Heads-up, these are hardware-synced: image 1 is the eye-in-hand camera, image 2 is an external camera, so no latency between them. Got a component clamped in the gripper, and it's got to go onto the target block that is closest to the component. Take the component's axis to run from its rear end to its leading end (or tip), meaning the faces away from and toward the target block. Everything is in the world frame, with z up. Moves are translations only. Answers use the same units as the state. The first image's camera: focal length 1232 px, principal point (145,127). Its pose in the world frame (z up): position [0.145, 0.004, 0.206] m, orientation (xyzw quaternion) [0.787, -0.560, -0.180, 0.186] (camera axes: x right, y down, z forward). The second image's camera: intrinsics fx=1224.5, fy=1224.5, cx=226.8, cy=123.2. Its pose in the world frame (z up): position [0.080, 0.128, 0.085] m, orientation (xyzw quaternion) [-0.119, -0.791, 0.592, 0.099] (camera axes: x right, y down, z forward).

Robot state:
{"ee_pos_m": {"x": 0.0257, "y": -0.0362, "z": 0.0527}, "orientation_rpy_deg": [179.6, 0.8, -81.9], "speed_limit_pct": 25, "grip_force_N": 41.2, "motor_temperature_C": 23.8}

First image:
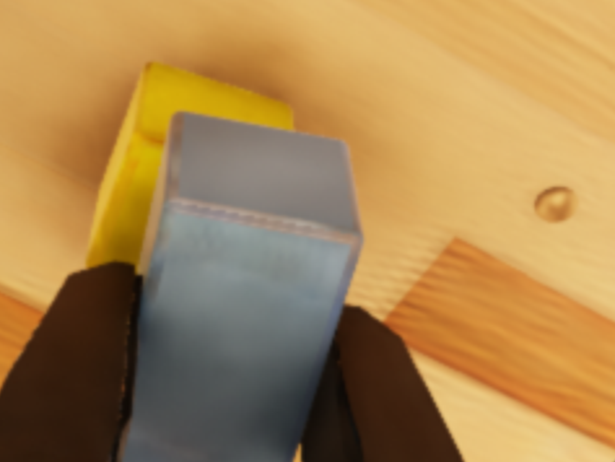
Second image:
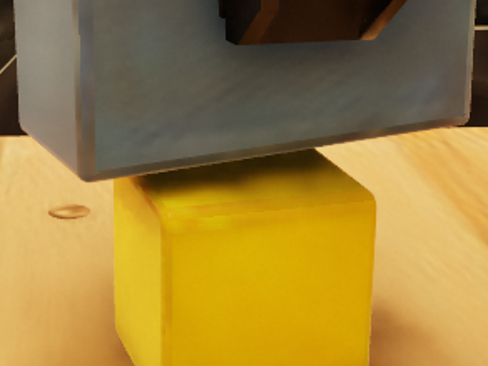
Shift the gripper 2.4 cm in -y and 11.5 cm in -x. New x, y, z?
{"x": -0.0893, "y": -0.0602, "z": 0.0527}
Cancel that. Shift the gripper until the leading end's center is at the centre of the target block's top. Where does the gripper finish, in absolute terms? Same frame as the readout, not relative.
{"x": 0.0292, "y": -0.0284, "z": 0.0491}
